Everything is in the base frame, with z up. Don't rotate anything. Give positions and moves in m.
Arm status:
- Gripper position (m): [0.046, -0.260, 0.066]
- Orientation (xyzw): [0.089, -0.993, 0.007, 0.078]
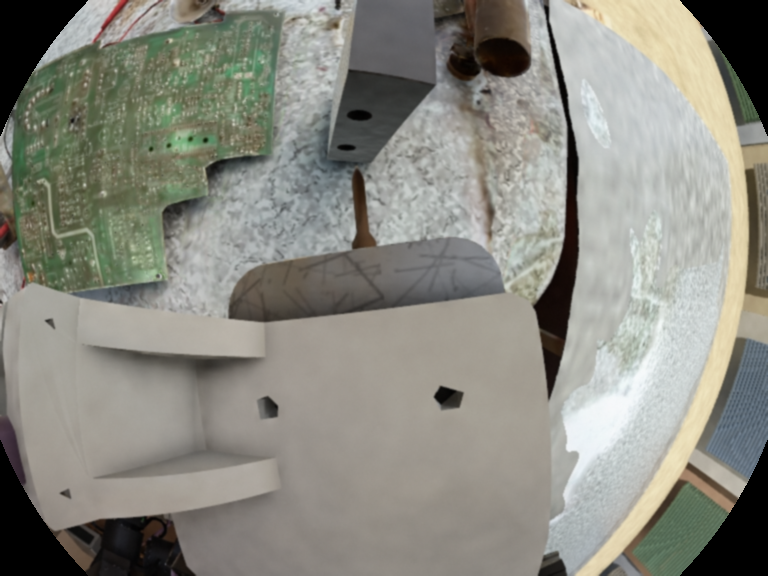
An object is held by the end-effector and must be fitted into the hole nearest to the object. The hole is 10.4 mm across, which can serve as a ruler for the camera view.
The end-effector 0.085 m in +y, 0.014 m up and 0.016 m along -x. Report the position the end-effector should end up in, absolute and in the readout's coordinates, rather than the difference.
[0.030, -0.175, 0.080]
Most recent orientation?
[0.089, -0.993, 0.007, 0.078]
